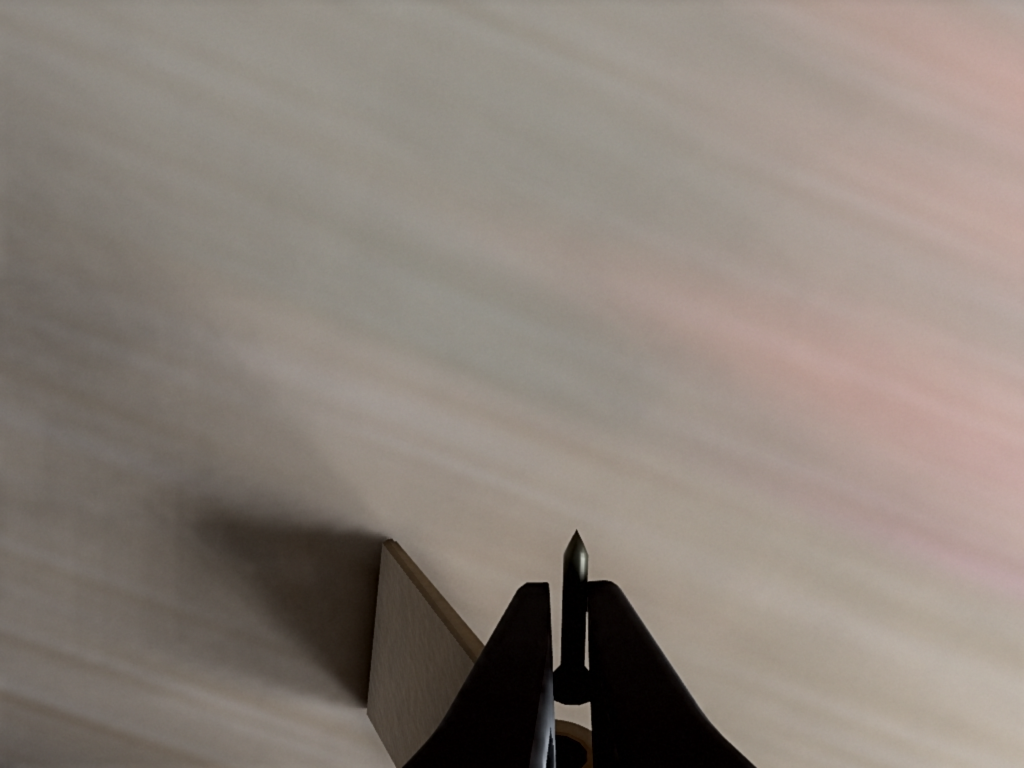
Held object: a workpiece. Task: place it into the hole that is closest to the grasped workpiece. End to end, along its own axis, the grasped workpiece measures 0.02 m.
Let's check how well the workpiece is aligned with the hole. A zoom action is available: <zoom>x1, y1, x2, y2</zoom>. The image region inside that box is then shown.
<zoom>400, 418, 750, 768</zoom>
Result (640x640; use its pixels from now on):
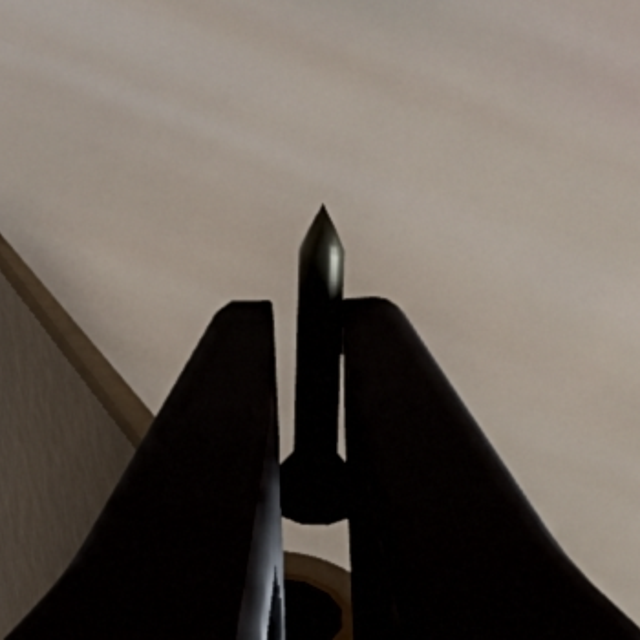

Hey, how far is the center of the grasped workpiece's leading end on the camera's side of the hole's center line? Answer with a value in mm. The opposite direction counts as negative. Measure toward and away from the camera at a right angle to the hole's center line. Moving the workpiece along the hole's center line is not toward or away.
1.8

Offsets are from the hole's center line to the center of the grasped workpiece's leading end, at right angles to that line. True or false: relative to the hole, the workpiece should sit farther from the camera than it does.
True

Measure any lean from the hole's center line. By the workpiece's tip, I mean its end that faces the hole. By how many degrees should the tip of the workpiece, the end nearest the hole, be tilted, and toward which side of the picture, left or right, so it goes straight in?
6° to the left

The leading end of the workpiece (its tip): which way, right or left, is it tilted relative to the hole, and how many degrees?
Right, 6°

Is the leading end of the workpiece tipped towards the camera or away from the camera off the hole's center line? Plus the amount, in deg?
away, 1 degree

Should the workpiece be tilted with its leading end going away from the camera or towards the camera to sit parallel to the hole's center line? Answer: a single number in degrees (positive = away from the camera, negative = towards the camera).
-1
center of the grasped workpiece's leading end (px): (314, 496)
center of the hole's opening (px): (293, 612)
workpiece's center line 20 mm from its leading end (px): (323, 203)
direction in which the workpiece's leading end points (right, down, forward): [-0.01, 0.95, 0.30]
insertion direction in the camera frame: [-0.12, 0.95, 0.30]
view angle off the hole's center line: 53 degrees
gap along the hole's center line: 10.0 mm
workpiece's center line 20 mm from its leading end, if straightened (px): (362, 205)
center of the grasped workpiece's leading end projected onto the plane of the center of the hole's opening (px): (291, 630)
